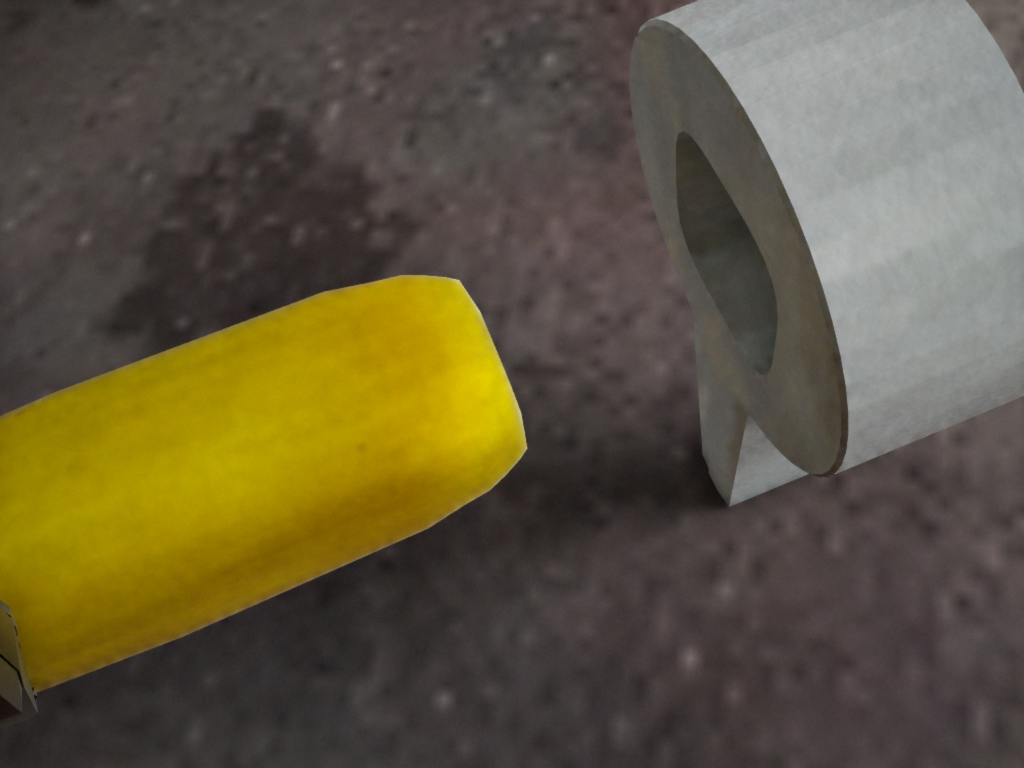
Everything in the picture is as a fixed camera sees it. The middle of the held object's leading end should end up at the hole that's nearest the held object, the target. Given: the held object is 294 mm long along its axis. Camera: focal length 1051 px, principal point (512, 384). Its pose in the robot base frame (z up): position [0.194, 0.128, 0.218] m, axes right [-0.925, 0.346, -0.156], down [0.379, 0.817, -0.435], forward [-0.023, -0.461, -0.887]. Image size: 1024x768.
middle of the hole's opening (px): (722, 257)
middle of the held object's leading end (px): (500, 362)
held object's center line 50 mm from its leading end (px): (159, 501)
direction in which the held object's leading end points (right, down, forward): [0.93, -0.38, 0.02]
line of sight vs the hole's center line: 76°
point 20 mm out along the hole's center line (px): (592, 310)
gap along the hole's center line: 34.9 mm
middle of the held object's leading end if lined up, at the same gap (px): (494, 350)
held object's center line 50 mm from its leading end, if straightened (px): (159, 501)
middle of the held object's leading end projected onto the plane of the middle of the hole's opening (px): (735, 266)
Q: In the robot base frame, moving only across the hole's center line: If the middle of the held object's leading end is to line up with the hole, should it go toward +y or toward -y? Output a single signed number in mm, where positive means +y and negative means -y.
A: -3.7
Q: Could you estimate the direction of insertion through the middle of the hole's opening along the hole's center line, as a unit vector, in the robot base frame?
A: [-1.00, 0.00, 0.00]
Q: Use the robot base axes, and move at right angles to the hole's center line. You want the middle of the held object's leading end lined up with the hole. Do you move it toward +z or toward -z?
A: -z
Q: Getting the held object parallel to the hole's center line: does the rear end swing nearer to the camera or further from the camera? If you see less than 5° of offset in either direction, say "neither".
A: neither
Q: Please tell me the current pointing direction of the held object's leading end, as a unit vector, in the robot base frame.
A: [-1.00, 0.00, 0.00]
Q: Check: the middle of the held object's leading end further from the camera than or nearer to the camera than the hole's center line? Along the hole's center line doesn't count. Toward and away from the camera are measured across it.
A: nearer
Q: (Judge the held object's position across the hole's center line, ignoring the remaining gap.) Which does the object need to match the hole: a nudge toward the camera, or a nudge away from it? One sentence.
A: It needs a nudge away from the camera.
